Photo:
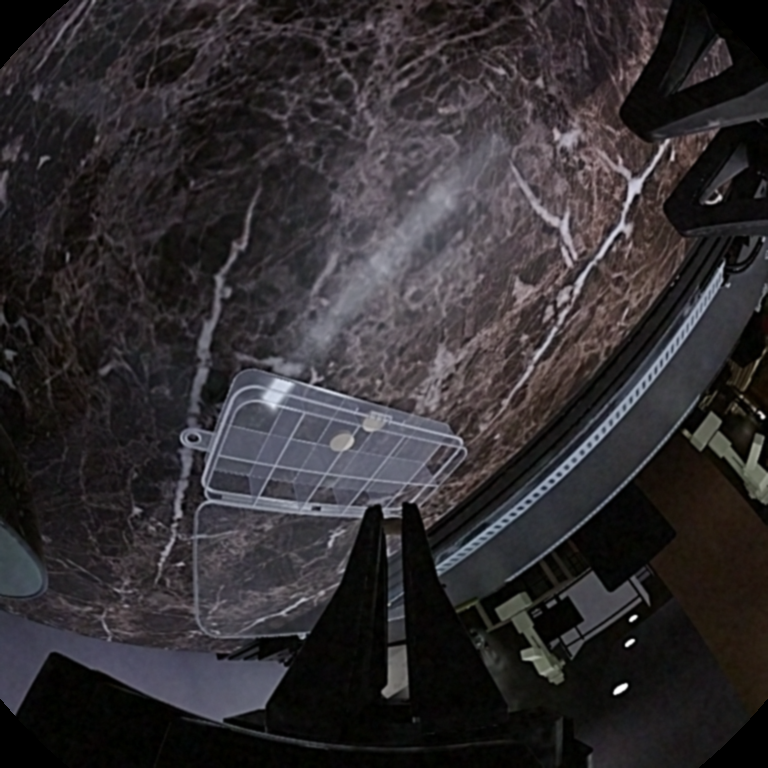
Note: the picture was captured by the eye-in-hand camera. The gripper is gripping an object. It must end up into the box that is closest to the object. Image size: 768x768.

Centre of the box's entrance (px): (365,455)
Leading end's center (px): (394,519)
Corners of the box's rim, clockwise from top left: (360,426), (403,436), (370,479), (327,473)
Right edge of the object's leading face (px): (409,518)
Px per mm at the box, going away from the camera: 1.4
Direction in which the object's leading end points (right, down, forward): [0.00, -0.68, 0.73]
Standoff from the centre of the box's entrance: 35.1 mm
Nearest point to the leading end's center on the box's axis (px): (394,519)
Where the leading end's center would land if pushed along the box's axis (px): (364,455)
